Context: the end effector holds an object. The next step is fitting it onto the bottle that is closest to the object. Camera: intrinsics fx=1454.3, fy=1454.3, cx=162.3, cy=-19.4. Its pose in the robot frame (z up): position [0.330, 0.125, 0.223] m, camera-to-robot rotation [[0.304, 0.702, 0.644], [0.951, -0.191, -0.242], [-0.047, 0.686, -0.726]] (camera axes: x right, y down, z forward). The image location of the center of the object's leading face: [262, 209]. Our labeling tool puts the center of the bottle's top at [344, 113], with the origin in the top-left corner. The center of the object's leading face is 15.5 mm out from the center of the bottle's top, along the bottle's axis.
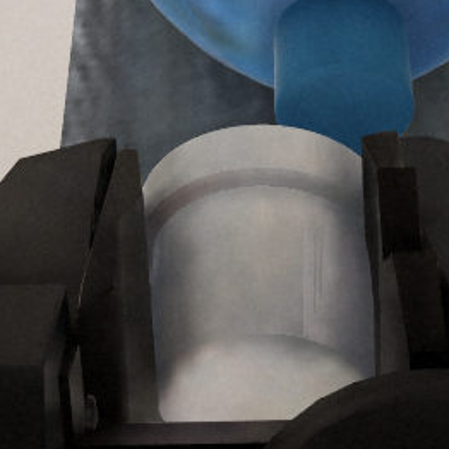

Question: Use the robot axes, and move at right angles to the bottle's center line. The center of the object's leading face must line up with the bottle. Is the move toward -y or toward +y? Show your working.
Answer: Move to the right ≈ 9.0 mm, along [0.22, 0.98, 0.00]
Move further from the camera ≈ 3.0 mm, along [0.98, -0.22, 0.00]
y: 9.0 × 0.98 + 3.0 × -0.22 = 8.2 mm
Answer: +y
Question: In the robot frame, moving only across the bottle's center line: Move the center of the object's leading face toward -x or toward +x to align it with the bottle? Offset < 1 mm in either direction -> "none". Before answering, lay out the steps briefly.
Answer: Move to the right ≈ 9.0 mm, along [0.22, 0.98, 0.00]
Move further from the camera ≈ 3.0 mm, along [0.98, -0.22, 0.00]
x: 9.0 × 0.22 + 3.0 × 0.98 = 4.9 mm
Answer: +x
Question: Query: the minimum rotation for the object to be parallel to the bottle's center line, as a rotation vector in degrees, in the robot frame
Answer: [1, 4, 0]
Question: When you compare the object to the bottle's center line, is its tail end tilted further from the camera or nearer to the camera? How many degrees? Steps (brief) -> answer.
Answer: If it were straight, the object would be seen about 52° from end-on
It's seen about 48° from end-on
Its tail end leans 52 - 48 = 4° nearer to the camera, so its leading end points further from the camera
Answer: nearer, 4°
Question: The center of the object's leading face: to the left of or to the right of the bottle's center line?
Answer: left
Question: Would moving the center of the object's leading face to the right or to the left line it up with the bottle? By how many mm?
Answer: right, 9.0 mm
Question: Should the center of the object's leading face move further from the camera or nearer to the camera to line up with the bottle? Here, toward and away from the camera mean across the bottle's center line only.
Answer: further
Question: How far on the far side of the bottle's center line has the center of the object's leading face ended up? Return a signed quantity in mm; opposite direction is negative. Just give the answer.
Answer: -3.0
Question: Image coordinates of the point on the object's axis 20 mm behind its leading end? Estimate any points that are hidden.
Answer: [263, 373]
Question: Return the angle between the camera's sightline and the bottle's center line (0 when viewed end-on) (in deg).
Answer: 49°
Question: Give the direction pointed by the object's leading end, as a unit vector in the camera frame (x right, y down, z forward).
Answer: [0.05, -0.63, 0.77]
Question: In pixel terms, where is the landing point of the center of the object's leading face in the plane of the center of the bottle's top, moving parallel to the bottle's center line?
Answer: [262, 97]
